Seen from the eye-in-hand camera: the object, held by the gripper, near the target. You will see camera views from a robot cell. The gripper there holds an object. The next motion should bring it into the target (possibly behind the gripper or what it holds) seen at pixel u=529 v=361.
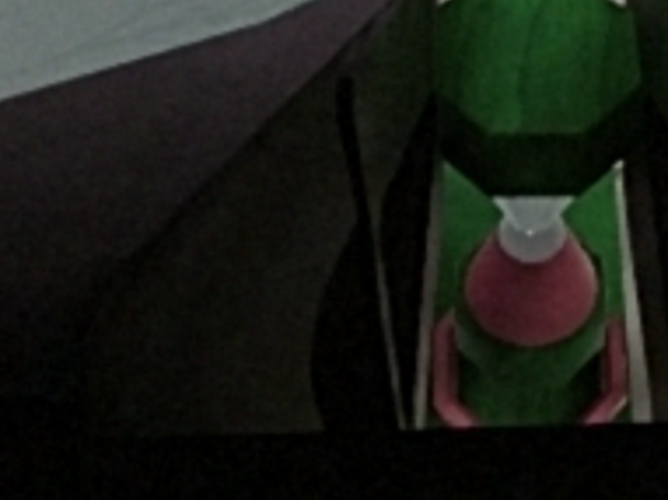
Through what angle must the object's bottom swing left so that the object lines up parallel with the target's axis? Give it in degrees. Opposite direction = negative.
1

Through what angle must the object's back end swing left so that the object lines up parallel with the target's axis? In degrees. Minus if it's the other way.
-1

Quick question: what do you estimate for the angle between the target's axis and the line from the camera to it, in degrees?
15

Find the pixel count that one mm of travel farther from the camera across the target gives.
5.9

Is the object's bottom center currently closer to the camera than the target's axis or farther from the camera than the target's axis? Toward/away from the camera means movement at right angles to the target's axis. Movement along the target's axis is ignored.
farther

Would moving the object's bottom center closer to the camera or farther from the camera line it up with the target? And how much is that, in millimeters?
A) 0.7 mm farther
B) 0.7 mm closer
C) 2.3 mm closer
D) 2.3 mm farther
C

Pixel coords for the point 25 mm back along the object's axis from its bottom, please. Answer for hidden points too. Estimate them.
(532, 241)

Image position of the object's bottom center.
(531, 321)

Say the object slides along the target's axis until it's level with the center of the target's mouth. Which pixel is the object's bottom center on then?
(529, 347)

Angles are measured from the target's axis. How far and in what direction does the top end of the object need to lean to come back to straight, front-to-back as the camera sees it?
8° toward the camera

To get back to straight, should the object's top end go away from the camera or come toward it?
Toward

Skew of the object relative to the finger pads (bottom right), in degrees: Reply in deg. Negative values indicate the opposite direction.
0

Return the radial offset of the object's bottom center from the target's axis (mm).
2.3
